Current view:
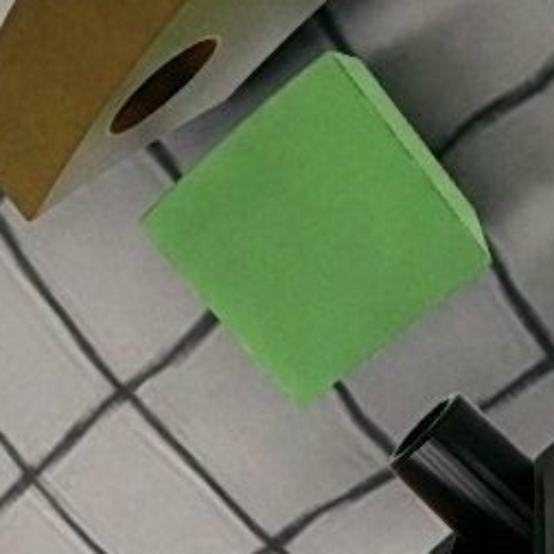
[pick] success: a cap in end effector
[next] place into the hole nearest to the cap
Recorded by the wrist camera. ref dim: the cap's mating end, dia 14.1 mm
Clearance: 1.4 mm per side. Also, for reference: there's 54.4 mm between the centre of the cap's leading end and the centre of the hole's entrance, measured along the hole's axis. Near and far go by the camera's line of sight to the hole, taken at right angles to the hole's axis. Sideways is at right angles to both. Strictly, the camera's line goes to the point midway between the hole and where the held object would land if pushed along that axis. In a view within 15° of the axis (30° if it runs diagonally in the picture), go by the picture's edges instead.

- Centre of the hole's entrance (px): (163, 86)
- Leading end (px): (421, 427)
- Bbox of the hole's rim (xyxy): [109, 38, 217, 134]
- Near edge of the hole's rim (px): (154, 72)
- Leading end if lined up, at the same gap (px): (434, 398)
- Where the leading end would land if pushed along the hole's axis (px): (133, 101)
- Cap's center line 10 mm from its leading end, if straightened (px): (470, 477)
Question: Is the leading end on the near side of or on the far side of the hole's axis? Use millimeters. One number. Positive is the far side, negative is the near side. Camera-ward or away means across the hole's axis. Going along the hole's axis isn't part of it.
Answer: -5
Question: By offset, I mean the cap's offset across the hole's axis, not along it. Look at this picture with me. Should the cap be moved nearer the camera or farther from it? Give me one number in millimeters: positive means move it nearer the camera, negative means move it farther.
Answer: -5 mm
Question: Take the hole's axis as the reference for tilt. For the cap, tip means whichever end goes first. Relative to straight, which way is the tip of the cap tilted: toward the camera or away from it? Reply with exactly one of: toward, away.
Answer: away
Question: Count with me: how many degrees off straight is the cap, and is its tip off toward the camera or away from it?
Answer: 14 degrees, away from the camera.
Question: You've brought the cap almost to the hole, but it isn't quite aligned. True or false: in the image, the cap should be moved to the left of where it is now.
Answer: False
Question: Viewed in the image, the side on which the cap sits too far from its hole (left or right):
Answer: Left
